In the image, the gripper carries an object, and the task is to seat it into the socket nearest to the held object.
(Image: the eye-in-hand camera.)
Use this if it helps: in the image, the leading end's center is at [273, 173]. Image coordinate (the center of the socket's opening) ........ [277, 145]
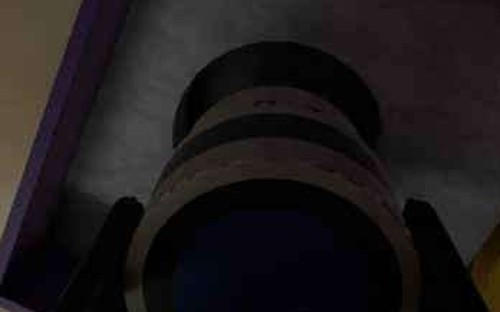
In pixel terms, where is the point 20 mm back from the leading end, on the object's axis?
[272, 215]
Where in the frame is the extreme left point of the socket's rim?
[172, 127]
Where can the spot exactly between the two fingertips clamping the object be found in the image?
[272, 219]
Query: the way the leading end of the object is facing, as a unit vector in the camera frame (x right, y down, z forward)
[0.05, -0.30, 0.95]
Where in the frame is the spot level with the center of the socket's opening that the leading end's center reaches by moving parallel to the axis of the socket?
[275, 164]
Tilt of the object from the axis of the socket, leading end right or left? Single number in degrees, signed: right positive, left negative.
-4
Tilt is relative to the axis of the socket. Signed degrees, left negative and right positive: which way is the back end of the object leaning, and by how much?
+4°
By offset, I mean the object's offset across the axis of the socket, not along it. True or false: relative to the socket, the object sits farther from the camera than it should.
True
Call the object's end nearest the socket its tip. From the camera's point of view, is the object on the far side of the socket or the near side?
The far side
